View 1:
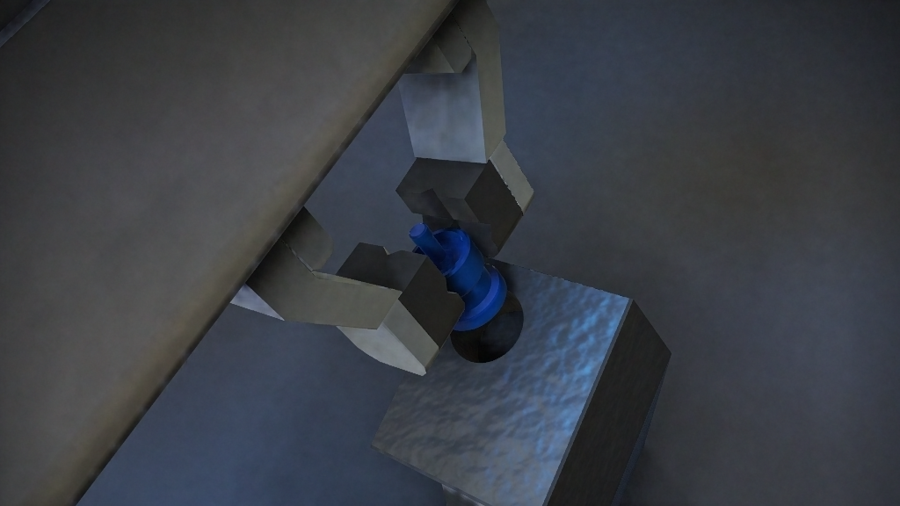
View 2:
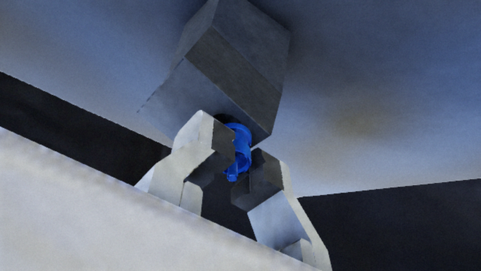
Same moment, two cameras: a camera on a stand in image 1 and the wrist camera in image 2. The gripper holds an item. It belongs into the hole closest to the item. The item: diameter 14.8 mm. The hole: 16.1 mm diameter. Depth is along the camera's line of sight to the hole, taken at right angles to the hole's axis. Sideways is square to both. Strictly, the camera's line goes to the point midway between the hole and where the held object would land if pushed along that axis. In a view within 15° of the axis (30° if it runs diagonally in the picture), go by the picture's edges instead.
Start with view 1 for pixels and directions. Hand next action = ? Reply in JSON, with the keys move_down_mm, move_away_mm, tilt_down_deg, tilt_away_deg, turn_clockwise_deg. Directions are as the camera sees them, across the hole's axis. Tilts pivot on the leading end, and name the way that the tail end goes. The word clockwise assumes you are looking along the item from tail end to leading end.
{"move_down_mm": 1.9, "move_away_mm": -3.5, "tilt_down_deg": 8, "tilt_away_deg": -12, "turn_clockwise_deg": 0}
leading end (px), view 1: (474, 301)
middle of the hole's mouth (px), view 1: (485, 324)
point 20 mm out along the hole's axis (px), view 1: (439, 284)
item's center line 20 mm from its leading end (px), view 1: (424, 237)
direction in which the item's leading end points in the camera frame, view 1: [0.47, 0.61, 0.63]
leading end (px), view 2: (233, 136)
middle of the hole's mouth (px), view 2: (226, 129)
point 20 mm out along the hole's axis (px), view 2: (210, 163)
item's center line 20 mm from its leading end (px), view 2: (232, 173)
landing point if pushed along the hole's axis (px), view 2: (235, 130)
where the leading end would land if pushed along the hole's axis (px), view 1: (481, 307)
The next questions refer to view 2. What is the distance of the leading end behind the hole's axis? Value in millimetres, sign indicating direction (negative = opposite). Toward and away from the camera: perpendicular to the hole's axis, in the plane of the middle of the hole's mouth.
-1.3
